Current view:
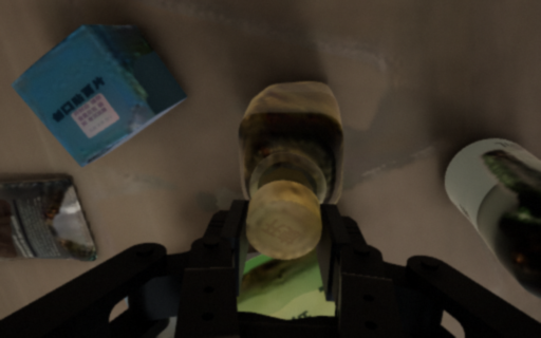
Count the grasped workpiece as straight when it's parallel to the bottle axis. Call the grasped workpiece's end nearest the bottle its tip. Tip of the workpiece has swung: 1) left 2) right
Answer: 1

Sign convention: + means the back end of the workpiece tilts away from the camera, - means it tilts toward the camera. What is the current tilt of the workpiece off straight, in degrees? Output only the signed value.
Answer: +6.5
